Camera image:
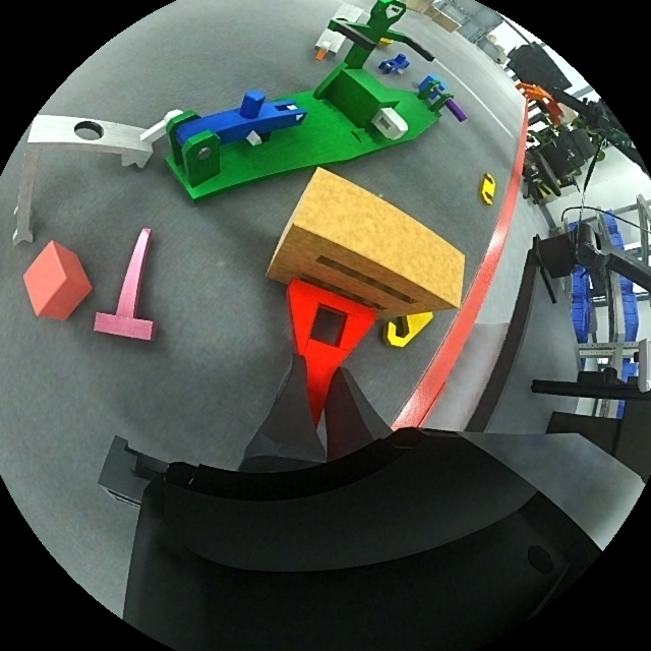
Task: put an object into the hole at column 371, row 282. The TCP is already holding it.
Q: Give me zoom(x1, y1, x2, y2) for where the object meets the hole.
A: zoom(230, 170, 470, 410)
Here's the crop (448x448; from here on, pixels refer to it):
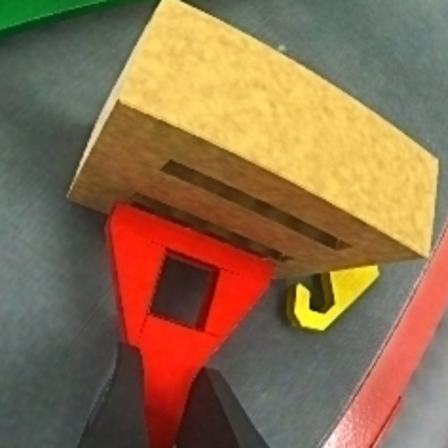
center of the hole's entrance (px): (264, 209)
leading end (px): (196, 235)
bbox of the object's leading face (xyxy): [111, 200, 275, 265]
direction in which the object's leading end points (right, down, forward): [0.27, -0.95, 0.16]
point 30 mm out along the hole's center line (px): (237, 313)
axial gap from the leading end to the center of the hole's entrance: 3 mm
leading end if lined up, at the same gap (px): (261, 220)
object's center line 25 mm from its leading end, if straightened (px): (176, 305)
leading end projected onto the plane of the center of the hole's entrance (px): (199, 226)
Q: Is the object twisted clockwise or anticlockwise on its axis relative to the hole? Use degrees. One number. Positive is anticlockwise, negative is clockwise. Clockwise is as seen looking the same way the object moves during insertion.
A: 1
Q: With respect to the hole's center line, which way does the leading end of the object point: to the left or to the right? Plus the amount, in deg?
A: 0°
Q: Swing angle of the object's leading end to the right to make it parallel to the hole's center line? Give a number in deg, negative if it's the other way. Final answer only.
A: 0
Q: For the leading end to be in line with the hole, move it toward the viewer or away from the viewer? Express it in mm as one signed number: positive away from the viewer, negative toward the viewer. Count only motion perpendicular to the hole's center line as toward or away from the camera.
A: -30
